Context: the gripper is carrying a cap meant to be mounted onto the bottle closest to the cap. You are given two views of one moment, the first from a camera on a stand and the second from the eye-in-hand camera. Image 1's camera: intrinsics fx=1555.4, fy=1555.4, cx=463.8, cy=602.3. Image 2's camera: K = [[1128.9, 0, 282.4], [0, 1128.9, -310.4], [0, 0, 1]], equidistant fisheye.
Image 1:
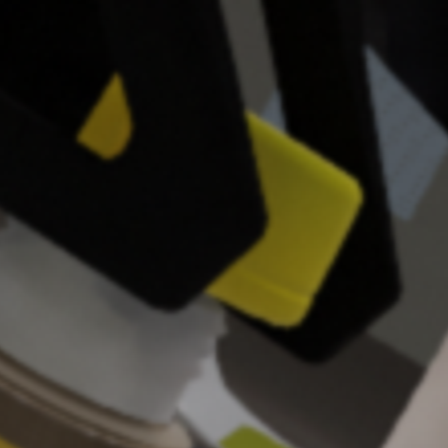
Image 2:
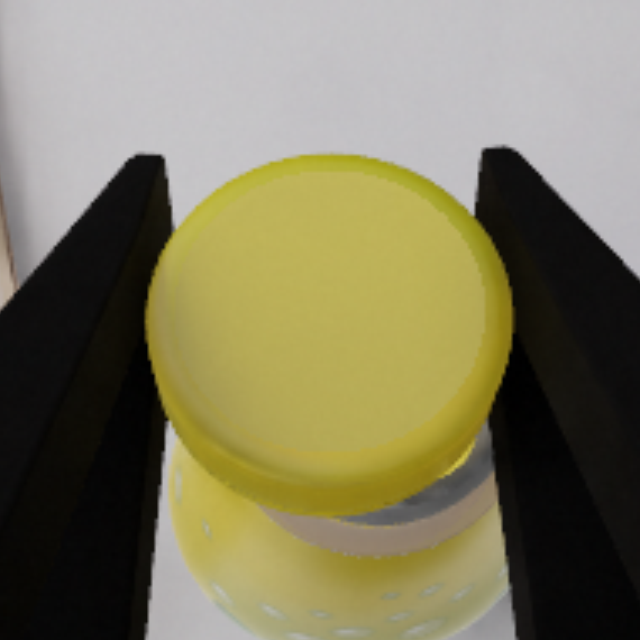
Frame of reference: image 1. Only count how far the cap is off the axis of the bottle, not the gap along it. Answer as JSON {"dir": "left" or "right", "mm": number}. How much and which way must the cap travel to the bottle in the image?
{"dir": "left", "mm": 5}
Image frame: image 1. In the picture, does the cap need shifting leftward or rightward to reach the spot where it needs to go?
It needs shifting leftward.
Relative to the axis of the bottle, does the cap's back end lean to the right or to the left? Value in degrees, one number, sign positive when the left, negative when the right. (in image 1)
-1
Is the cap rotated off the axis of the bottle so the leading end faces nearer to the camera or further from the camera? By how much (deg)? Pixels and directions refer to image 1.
1° further
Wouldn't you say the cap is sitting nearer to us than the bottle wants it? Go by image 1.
No
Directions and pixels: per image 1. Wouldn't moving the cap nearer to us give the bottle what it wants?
Yes
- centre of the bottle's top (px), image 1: (126, 256)
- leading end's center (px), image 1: (176, 257)
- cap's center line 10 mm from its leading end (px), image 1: (219, 179)
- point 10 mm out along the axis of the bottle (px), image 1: (168, 176)
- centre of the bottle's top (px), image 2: (385, 384)
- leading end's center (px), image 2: (327, 360)
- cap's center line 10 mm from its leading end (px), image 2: (328, 332)
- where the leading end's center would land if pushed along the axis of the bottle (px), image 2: (327, 366)
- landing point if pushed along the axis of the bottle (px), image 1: (167, 275)
